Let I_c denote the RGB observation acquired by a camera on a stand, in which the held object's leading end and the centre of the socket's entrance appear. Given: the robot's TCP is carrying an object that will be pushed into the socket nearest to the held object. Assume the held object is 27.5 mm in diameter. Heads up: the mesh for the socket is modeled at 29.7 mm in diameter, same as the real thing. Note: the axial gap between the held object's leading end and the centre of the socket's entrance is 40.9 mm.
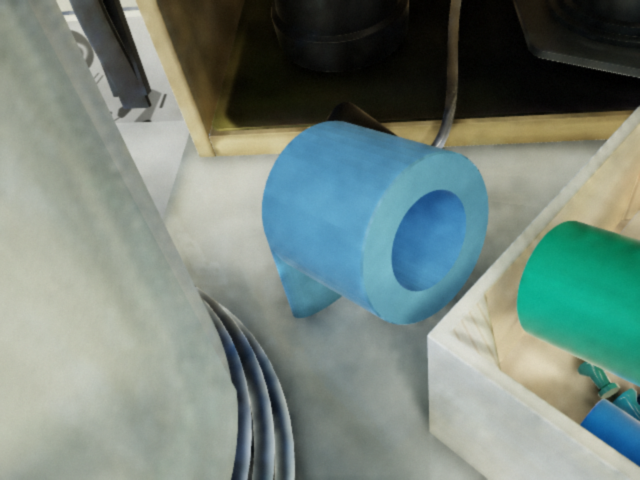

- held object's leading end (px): [553, 278]
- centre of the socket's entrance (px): [430, 241]
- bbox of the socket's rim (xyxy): [391, 189, 465, 291]
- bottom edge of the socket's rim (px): [409, 290]
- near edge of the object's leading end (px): [523, 265]
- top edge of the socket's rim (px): [451, 191]
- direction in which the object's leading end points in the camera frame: [-0.61, -0.29, 0.73]
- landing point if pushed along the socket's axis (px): [421, 225]
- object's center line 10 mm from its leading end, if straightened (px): [594, 295]

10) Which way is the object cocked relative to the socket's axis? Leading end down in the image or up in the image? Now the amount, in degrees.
1° down

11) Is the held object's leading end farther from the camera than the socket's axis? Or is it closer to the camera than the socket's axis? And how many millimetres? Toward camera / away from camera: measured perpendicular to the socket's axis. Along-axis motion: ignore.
6.5 mm closer

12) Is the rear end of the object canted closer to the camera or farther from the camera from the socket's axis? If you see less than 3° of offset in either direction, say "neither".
neither
